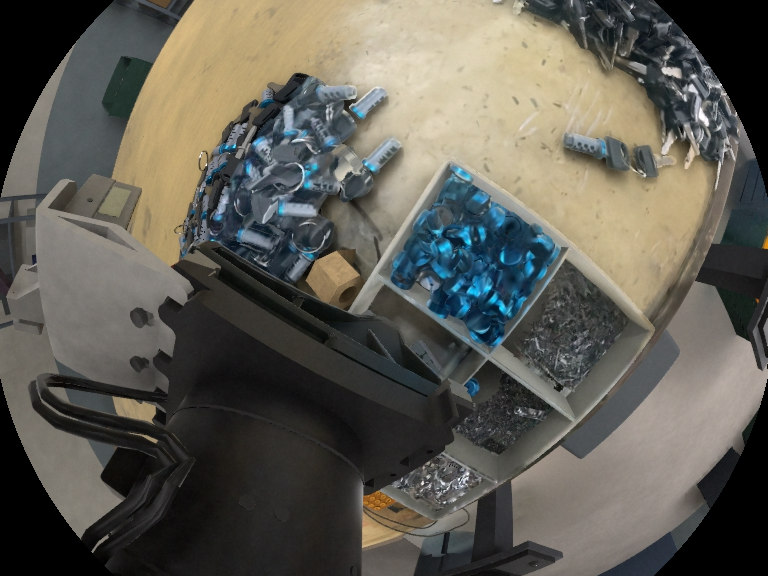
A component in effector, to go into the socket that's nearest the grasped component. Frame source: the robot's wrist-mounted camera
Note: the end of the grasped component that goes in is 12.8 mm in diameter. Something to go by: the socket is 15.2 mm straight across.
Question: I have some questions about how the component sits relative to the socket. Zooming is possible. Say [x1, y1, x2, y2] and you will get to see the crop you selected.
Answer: [300, 250, 400, 350]
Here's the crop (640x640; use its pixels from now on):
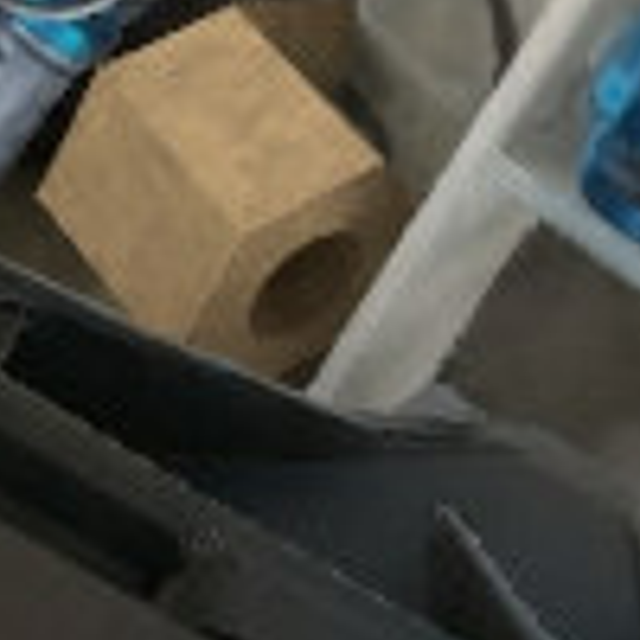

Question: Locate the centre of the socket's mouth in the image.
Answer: (305, 285)

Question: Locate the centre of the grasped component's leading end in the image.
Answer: (404, 424)

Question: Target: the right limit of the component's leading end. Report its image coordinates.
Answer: (447, 385)

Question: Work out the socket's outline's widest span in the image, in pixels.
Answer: 143 px

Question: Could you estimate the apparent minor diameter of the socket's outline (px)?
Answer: 65 px

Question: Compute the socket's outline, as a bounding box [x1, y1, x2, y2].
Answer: [247, 231, 362, 337]

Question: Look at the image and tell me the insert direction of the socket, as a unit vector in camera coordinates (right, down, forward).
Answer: [-0.65, -0.65, 0.38]

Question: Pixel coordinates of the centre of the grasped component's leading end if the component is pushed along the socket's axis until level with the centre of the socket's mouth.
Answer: (286, 291)

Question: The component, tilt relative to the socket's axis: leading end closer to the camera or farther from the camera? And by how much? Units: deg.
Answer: Closer, 2°

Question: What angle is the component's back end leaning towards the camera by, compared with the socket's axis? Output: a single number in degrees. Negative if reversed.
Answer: -2

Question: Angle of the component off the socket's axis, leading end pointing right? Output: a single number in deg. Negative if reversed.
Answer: 0
